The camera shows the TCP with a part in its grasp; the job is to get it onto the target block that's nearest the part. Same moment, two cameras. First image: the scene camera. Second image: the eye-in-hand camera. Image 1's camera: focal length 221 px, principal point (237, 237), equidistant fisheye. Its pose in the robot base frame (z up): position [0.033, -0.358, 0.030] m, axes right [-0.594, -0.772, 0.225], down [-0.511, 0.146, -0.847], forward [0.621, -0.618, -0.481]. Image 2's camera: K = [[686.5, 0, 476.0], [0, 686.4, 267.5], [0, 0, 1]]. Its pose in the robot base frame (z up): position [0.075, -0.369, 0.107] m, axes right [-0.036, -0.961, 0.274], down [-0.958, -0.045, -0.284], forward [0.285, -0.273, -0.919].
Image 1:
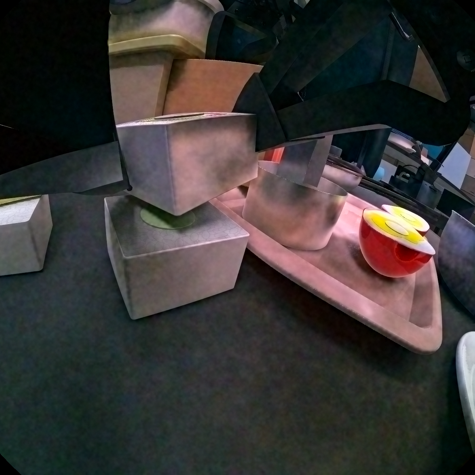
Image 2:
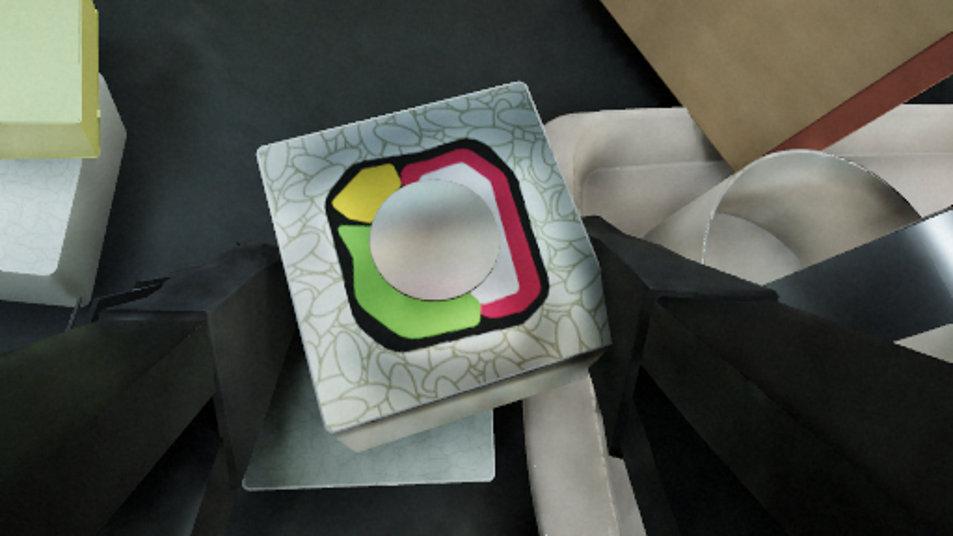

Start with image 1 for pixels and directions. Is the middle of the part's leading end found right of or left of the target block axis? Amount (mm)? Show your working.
Lower end at (184, 182), target block at (170, 211)
Gap along the axis ≈ 6.5 mm
Pushed straight on, it lands at (182, 199)
Its miss has a component of 10.4 px right
Scale that way ≈ 2.92 px/mm
Offset = 10.4 / 2.92 = 3.6 mm
Final answer: right, 3.6 mm

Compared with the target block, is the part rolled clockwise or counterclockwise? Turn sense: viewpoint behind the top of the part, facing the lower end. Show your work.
Across its lower end, its midline runs from (140, 201) to (219, 169)
Matched to the target block, that would run from (134, 196) to (227, 171)
So it's rolled about 15° counterclockwise
Final answer: counterclockwise

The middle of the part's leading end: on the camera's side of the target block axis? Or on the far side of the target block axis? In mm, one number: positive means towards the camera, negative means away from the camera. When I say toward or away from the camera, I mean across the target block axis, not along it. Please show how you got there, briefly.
Lower end at (184, 182), target block at (170, 211)
Gap along the axis ≈ 6.5 mm
Pushed straight on, it lands at (182, 199)
Its miss has a component of 14.0 px away from the camera
Scale that way ≈ 1.17 px/mm
Offset = 14.0 / 1.17 = 12.0 mm
Final answer: -12.0

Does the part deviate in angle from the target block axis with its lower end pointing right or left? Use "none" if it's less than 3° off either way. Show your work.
Lower end at (184, 182)
20 mm back along its center line: (179, 125)
If it were straight, that would be at (194, 126)
The difference has a component of 14.1 px left
At about 3.04 px/mm, that's 14.1 / 3.04 = 4.6 mm
Its top leans asin(4.6 / 20) = 13° that way, so its lower end points right
Final answer: right

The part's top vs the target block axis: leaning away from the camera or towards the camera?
towards

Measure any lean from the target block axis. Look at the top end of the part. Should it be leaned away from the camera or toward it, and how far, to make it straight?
Away from the camera, 3 degrees

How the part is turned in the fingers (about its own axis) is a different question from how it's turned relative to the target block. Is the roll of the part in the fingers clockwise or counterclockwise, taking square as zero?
counterclockwise

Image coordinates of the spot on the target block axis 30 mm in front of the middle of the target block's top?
(184, 114)

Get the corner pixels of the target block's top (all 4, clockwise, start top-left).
(103, 195), (195, 189), (252, 233), (123, 256)

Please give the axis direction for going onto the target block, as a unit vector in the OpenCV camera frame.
[-0.23, 0.85, 0.48]

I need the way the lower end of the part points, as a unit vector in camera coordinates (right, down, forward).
[-0.01, 0.82, 0.58]

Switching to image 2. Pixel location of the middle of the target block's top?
(376, 362)

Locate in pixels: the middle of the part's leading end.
(437, 296)

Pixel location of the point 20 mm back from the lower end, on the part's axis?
(435, 249)

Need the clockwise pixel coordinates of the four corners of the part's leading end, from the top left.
(292, 220), (509, 162), (591, 377), (352, 454)

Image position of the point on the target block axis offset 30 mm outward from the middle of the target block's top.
(412, 321)

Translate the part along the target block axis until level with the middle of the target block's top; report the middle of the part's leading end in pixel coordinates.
(428, 306)

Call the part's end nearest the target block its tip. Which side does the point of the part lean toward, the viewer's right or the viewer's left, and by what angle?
The viewer's right, 13°

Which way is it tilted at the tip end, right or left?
right

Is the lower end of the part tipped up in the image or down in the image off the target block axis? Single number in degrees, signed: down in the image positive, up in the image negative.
3

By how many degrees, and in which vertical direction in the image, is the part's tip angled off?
3° down
